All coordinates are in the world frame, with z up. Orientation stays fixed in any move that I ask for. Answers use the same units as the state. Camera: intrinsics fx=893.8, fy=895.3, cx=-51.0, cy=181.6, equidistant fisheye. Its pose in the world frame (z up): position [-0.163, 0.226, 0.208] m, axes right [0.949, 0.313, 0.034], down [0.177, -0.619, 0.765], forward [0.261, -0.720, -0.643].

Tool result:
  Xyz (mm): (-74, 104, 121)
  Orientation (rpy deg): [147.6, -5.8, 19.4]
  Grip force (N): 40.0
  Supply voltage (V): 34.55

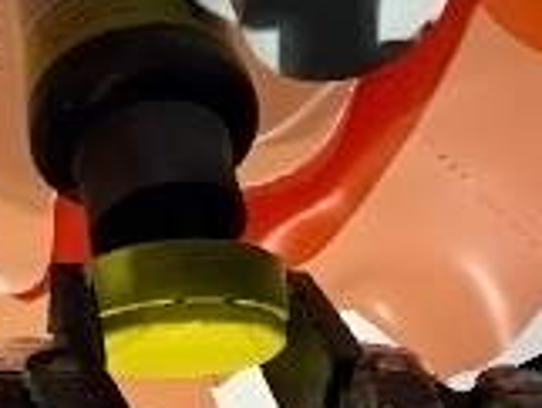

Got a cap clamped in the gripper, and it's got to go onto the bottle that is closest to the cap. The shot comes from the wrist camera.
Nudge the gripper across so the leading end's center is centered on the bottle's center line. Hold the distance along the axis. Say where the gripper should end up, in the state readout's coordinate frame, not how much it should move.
(-76, 106, 121)
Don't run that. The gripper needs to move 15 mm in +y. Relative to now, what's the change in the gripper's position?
(0, 15, 0)
